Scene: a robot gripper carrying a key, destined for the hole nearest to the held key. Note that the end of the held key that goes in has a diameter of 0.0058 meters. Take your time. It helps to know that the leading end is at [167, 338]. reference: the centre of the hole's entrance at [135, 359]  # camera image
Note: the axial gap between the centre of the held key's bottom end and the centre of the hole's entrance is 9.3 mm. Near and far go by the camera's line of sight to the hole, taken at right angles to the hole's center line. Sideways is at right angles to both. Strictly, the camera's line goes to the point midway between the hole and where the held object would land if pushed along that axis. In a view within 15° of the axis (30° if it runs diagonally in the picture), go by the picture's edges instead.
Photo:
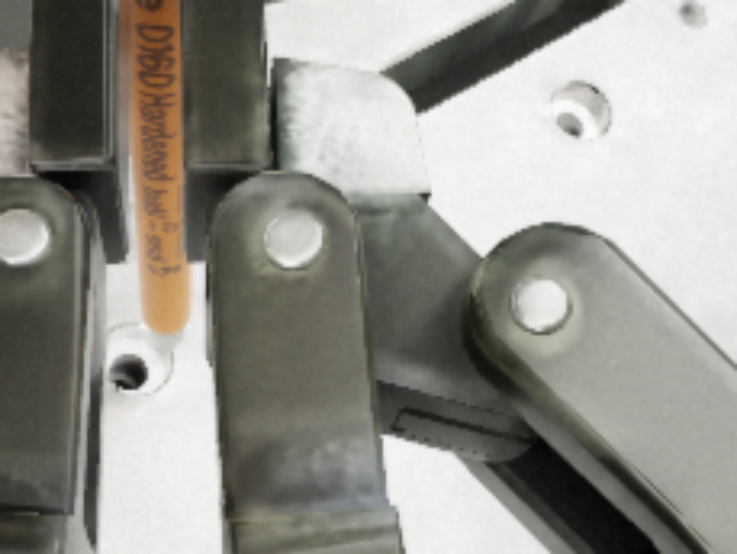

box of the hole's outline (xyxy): [98, 325, 171, 393]
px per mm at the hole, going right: 6.2
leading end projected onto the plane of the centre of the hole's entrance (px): [157, 357]
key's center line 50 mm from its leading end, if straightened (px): [231, 206]
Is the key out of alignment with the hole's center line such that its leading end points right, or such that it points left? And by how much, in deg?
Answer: right, 9.6 deg
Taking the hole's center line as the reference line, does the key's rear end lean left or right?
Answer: left
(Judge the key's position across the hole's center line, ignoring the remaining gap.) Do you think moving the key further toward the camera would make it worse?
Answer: No
